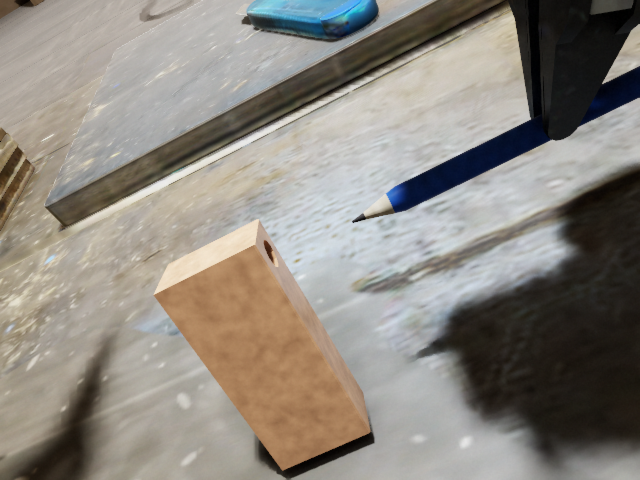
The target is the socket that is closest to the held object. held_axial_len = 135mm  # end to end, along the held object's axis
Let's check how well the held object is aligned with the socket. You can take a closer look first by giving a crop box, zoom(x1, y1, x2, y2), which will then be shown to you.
zoom(240, 100, 500, 360)
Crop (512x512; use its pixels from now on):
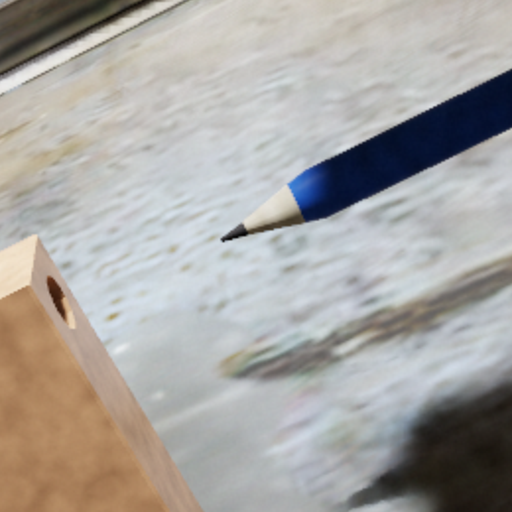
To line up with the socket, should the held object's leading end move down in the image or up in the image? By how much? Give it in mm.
up, 2.2 mm
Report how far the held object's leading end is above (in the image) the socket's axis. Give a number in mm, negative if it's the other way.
-2.2
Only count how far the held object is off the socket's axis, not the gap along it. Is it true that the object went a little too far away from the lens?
Yes
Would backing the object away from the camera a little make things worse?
Yes
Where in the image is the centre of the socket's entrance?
[61, 302]
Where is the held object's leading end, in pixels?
[221, 240]
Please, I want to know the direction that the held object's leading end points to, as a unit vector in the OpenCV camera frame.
[-0.89, 0.44, 0.12]
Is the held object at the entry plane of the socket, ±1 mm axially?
no
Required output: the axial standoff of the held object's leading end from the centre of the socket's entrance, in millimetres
24.1 mm
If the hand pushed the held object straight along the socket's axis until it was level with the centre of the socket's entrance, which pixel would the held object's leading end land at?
[74, 312]
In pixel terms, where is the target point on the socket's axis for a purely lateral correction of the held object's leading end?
[211, 227]
